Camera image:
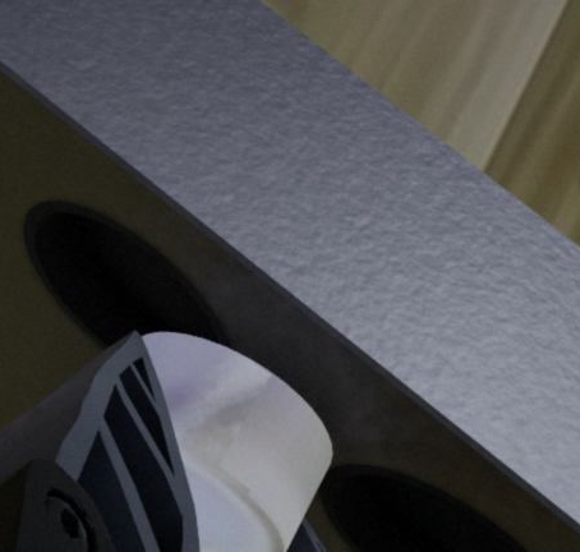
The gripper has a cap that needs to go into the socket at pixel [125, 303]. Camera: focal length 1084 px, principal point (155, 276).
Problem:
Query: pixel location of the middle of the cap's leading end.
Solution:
(228, 404)

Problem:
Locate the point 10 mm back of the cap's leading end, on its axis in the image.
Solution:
(189, 472)

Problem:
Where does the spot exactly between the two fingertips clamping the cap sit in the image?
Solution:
(197, 419)

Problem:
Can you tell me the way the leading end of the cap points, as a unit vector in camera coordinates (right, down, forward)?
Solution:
[0.49, -0.72, 0.49]

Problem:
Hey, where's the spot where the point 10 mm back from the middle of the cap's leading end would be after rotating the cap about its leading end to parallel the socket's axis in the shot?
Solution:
(179, 466)

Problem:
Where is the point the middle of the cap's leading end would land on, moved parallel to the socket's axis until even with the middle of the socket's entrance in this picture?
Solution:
(254, 371)

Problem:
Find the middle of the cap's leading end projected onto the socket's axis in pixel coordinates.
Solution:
(98, 332)

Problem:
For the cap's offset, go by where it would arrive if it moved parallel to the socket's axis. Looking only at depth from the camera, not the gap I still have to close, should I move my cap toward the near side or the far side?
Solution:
Toward the far side.

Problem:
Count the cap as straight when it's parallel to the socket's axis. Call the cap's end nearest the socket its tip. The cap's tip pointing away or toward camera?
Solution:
away

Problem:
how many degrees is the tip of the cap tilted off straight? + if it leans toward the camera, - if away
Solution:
-3°

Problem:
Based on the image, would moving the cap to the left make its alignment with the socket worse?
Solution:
No

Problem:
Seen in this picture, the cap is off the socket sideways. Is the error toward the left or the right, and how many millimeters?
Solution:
Toward the right, 18.0 mm

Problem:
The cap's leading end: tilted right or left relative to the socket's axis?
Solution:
Left

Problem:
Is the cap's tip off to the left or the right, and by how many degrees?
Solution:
The left, 7°

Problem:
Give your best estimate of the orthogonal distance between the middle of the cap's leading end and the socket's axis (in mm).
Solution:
20.4 mm
